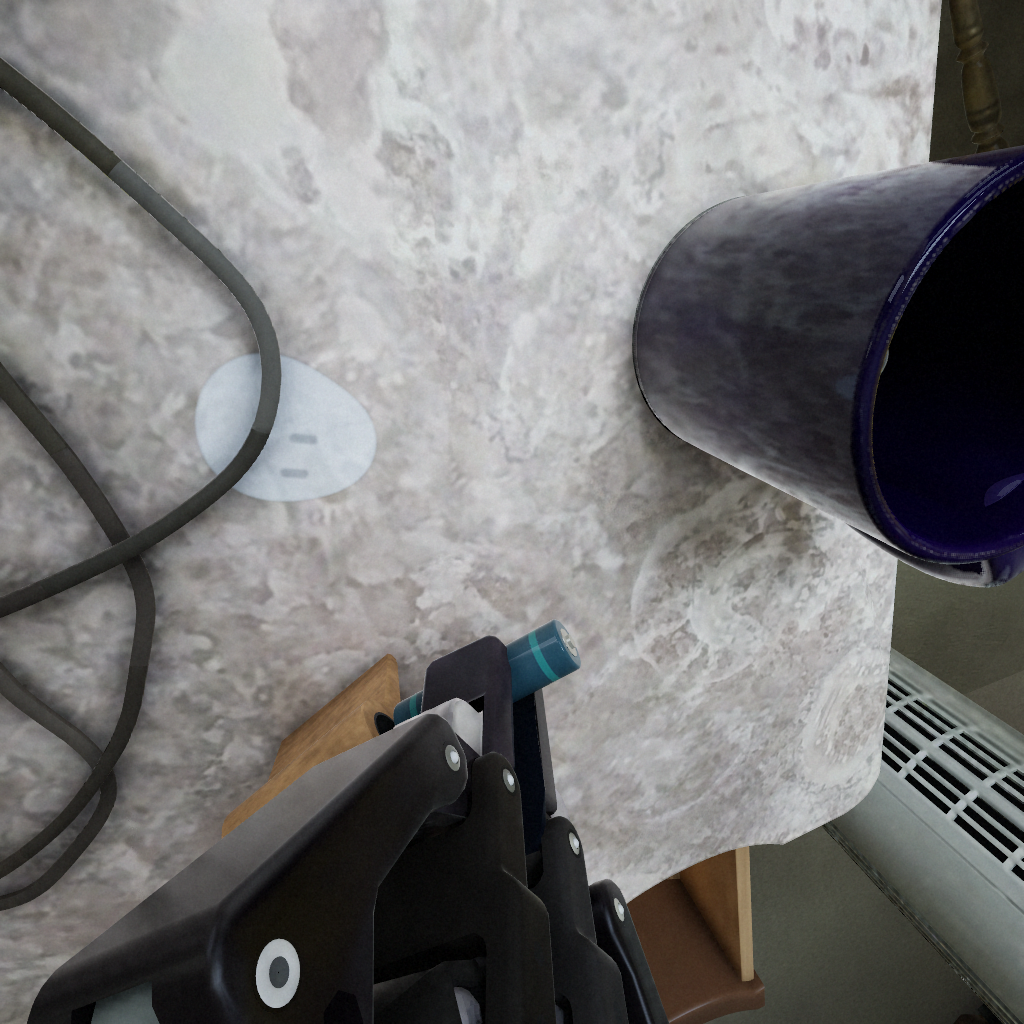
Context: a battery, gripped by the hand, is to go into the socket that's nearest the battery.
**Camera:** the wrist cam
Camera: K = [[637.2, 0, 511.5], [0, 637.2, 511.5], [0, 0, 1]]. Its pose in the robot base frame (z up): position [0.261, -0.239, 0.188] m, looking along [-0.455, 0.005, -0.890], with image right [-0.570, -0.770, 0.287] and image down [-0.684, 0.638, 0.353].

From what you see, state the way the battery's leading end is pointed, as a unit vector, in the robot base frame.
[0.05, 0.97, -0.24]
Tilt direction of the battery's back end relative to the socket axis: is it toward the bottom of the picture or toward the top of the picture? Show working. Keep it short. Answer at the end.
Leading end at [406, 728]
50 mm back along its center line: [570, 641]
If it were straight, that would be at [553, 607]
The difference has a component of 36.6 px toward the bottom of the picture
At about 3.98 px/mm, that's 36.6 / 3.98 = 9.2 mm
Its back end leans asin(9.2 / 50) = 11° that way, so its leading end points toward the top of the picture
Answer: Down
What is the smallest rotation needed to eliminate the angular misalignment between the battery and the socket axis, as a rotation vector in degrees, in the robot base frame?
[14, 0, 3]
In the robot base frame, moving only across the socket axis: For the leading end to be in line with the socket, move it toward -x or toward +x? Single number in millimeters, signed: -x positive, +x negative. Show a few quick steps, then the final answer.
Move toward the bottom of the picture ≈ -0.4 mm, along [-0.81, 0.00, 0.59]
Move further from the camera ≈ 2.8 mm, along [-0.59, 0.00, -0.81]
x: -0.4 × -0.81 + 2.8 × -0.59 = -1.3 mm
Answer: 1.3
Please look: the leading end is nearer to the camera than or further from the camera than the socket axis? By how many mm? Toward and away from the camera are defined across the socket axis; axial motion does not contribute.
Nearer, 2.8 mm
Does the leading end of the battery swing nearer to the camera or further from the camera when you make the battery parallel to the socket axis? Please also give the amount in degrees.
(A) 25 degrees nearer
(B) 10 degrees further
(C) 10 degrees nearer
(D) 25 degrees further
C
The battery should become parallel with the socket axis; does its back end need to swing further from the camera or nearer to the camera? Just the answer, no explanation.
Further
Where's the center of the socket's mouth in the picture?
[394, 736]
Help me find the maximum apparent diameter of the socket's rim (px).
54 px
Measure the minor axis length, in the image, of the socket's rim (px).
20 px
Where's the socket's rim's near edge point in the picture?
[386, 743]
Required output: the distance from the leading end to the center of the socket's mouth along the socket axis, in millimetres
5.1 mm
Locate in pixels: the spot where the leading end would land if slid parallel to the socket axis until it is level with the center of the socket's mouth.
[392, 740]
